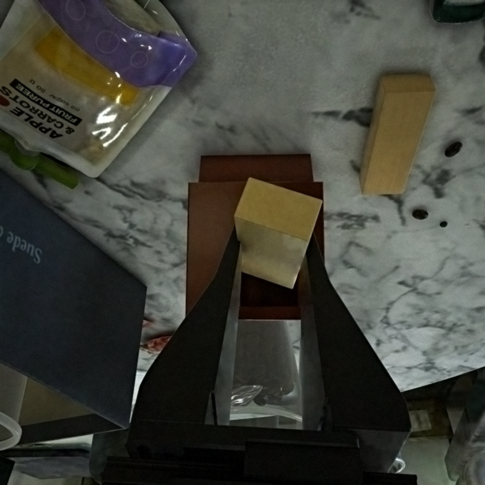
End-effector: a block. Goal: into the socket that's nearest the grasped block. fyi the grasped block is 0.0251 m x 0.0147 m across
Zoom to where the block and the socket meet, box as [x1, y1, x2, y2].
[210, 210, 350, 350]
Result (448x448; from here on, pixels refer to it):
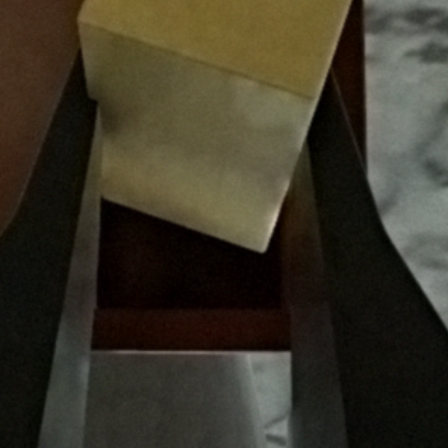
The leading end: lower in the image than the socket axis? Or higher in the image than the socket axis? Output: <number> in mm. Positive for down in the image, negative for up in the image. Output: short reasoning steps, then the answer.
Leading end at (198, 180), socket at (191, 240)
Gap along the axis ≈ 5.3 mm
Pushed straight in, it lands at (197, 183)
Its miss has a component of 56.4 px up in the image
Scale that way ≈ 6.68 px/mm
Offset = 56.4 / 6.68 = 8.4 mm
Answer: -8.4
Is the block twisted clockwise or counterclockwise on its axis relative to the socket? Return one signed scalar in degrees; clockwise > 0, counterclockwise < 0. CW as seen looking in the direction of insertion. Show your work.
Across its leading end, its midline runs from (117, 152) to (279, 208)
Matched to the socket, that would run from (112, 180) to (284, 180)
So it's rolled about 19° clockwise
Answer: 19
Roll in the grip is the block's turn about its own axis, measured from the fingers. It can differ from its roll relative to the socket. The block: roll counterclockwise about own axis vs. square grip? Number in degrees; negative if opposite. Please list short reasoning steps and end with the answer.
Across its leading end, its midline runs from (117, 152) to (279, 208)
Square in the fingers, that would run from (112, 176) to (284, 183)
So it's rolled about 17° clockwise
Answer: -17
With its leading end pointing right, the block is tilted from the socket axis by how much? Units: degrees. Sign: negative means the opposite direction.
0
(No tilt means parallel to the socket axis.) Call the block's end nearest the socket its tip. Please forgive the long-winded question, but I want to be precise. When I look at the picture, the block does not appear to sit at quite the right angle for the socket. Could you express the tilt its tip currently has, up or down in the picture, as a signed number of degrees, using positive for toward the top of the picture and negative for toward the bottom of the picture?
-9°
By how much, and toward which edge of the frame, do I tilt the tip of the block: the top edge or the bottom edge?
9° toward the top edge
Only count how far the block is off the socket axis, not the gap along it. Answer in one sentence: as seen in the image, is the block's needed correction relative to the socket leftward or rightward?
Its needed correction is leftward.
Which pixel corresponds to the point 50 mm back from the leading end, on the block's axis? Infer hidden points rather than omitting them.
(210, 71)
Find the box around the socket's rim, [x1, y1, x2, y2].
[88, 172, 296, 309]
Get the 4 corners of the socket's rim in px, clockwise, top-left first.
(89, 172), (294, 172), (296, 309), (88, 308)
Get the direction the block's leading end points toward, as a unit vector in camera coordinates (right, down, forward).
[0.03, 0.30, 0.95]
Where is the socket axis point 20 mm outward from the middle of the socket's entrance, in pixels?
(194, 231)
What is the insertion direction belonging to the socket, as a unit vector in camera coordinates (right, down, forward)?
[0.04, 0.15, 0.99]
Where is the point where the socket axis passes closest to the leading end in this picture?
(192, 238)
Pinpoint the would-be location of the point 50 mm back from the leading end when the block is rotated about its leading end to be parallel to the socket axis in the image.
(209, 138)
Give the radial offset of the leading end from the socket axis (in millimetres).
8.5 mm
